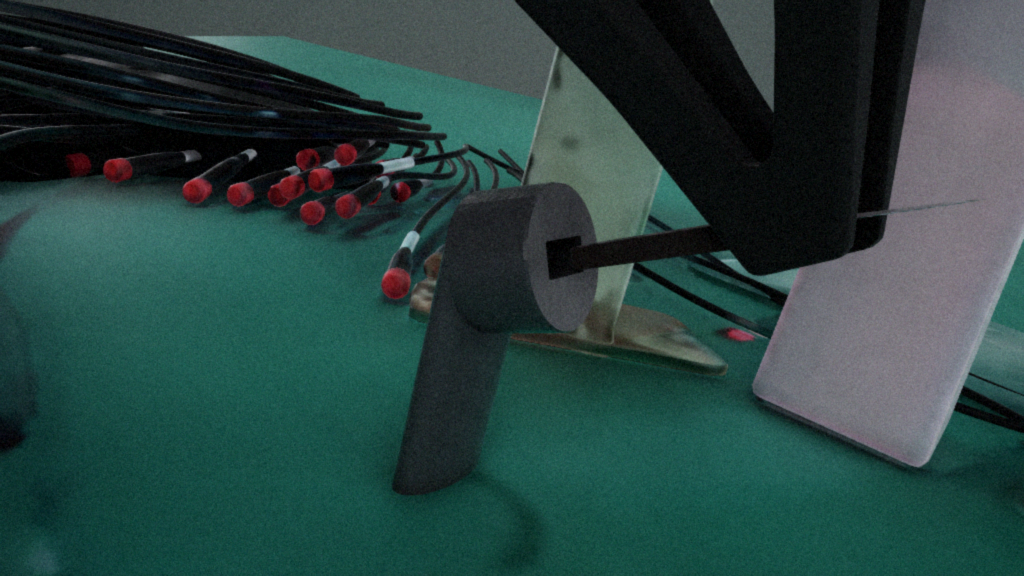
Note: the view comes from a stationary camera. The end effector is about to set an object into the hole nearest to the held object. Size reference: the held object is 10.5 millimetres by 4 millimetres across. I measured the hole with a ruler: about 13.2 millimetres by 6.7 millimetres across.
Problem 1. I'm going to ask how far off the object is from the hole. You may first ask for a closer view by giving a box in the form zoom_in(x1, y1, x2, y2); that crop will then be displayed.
zoom_in(470, 160, 740, 430)
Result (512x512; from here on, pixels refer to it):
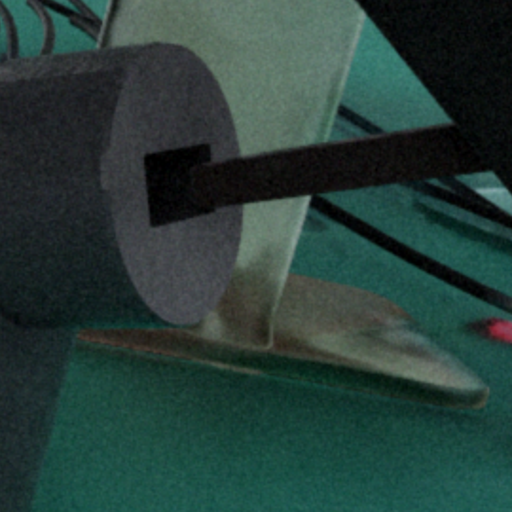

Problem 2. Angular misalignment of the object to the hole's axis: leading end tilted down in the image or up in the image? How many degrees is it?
down, 4°

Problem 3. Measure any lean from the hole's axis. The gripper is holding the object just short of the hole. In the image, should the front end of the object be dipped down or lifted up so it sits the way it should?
up

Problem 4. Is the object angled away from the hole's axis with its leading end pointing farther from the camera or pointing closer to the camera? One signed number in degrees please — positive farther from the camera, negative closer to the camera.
11

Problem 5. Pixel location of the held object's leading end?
(219, 182)

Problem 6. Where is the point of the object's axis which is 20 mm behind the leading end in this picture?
(406, 154)

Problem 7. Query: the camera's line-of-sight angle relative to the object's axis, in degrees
52°

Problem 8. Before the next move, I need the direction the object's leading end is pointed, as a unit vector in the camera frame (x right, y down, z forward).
[-0.73, 0.09, 0.68]

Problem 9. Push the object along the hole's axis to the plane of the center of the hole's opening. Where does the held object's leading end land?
(183, 184)

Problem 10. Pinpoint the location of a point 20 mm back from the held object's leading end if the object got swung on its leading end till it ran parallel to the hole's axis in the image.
(427, 169)
